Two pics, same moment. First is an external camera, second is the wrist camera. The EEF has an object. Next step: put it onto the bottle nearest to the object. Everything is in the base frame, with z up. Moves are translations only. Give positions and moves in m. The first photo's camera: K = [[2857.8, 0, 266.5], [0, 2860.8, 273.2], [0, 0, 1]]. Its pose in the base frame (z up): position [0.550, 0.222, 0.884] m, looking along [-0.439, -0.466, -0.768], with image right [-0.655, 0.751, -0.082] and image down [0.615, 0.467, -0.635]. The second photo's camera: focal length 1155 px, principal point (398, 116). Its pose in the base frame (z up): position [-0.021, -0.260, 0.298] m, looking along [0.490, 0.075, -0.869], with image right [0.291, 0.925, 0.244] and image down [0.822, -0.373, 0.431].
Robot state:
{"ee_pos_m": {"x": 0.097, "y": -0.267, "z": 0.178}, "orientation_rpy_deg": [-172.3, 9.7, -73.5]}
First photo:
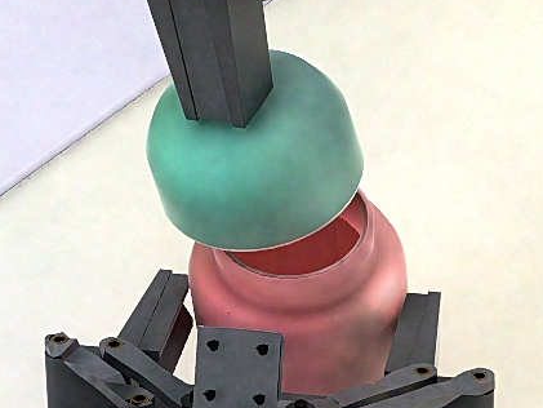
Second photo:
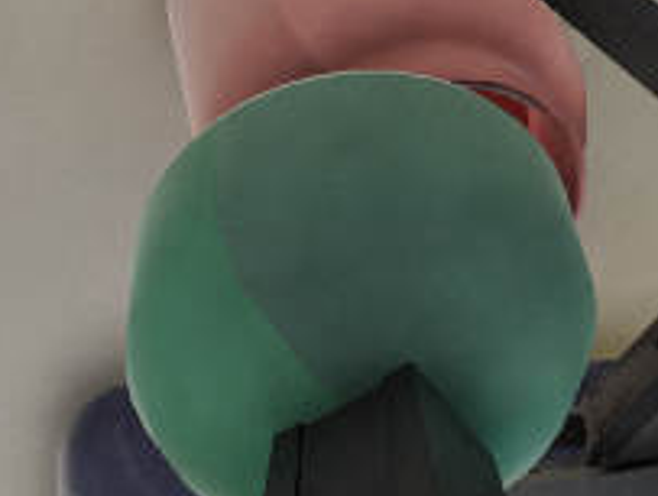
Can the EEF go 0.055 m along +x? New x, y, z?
{"x": 0.152, "y": -0.267, "z": 0.178}

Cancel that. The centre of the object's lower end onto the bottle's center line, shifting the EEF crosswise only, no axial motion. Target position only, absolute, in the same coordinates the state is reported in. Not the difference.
{"x": 0.101, "y": -0.251, "z": 0.178}
